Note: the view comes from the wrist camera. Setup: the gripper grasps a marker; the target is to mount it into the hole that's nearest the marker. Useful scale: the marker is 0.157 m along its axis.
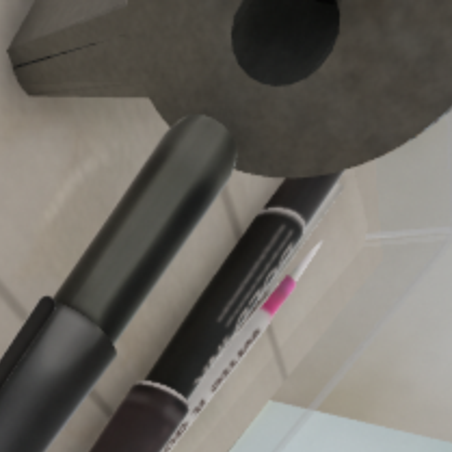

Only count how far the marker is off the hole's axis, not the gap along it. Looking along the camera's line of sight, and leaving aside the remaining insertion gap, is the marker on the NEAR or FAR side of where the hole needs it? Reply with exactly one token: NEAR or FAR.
FAR
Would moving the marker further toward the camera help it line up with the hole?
Yes
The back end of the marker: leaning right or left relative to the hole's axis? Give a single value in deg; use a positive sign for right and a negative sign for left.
0
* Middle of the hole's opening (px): (281, 33)
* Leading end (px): (207, 140)
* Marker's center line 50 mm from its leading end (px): (15, 420)
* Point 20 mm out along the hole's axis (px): (184, 176)
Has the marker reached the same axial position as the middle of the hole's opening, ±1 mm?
No
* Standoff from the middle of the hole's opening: 9.6 mm
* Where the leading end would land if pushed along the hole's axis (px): (250, 78)
